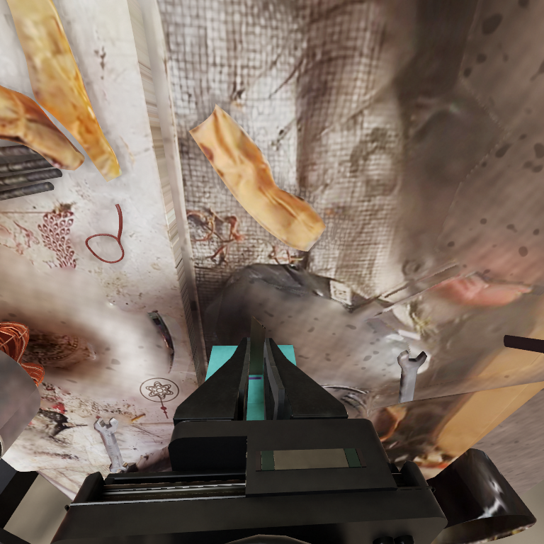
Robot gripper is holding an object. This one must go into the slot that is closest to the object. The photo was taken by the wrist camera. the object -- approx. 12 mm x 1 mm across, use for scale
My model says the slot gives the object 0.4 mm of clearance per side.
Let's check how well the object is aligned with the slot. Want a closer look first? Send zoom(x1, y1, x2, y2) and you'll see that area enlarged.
zoom(200, 290, 300, 390)
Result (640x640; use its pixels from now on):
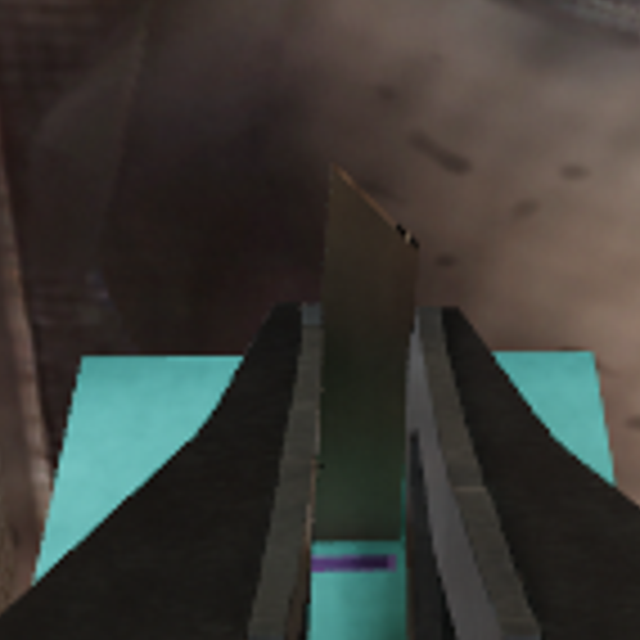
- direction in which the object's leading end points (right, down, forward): [-0.07, 0.82, 0.57]
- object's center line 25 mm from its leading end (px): (356, 414)
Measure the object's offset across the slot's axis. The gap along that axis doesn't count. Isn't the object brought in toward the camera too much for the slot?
No
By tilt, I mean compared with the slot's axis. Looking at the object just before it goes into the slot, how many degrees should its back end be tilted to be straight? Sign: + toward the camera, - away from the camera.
-5°
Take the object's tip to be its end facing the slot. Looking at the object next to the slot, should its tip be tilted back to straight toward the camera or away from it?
Its tip should be tilted back toward the camera.
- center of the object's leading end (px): (350, 538)
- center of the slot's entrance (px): (335, 563)
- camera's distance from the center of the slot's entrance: 19.8 cm
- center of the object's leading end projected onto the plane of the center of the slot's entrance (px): (350, 544)
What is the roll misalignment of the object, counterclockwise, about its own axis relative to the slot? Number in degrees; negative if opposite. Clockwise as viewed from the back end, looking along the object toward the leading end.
0
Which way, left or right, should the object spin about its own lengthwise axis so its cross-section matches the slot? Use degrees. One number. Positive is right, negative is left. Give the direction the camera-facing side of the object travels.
0
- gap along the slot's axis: 1.2 mm
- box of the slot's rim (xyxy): [282, 555, 388, 571]
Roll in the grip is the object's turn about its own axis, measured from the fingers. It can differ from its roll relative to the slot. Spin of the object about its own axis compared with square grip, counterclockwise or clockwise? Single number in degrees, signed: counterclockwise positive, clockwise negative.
0
